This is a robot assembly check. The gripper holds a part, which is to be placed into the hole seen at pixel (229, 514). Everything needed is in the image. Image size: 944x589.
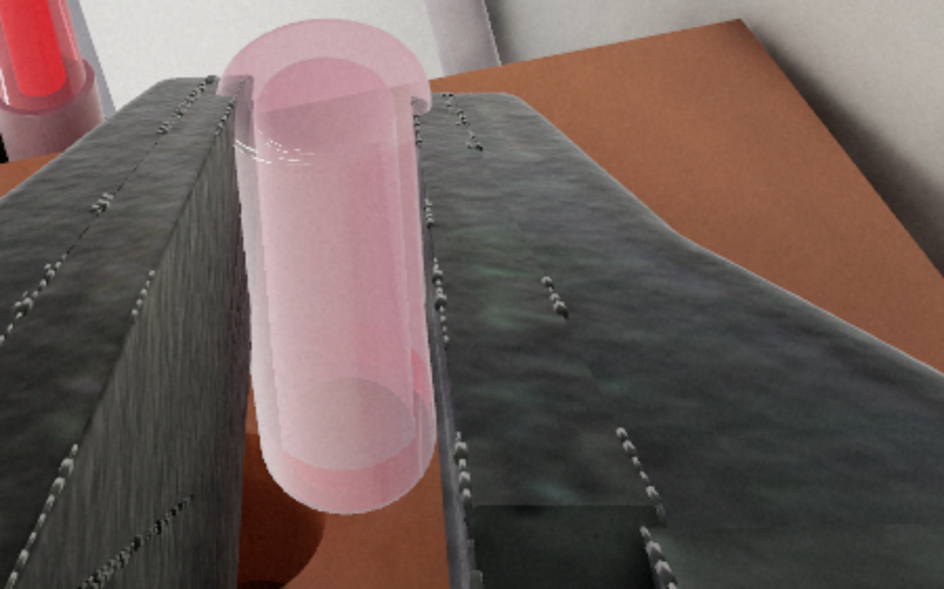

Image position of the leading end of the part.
x=348, y=434
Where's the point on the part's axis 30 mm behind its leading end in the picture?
x=329, y=182
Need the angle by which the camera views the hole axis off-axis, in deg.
33 degrees
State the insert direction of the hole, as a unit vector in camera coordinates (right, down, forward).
[0.04, 0.76, 0.65]
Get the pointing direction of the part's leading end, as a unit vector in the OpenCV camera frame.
[0.04, 0.71, 0.70]
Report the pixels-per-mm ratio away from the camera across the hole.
11.3
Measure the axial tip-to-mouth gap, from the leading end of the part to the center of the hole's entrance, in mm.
3.6 mm
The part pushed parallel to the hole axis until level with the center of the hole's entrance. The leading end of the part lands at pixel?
x=350, y=461
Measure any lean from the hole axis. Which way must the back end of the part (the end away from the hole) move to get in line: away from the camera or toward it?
Away from the camera
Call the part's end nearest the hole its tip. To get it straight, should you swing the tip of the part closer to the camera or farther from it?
closer
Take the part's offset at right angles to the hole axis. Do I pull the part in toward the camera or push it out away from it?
Pull it in toward the camera, 3.2 mm.
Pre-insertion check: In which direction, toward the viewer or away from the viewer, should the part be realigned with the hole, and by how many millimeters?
Toward the viewer, 3.2 mm
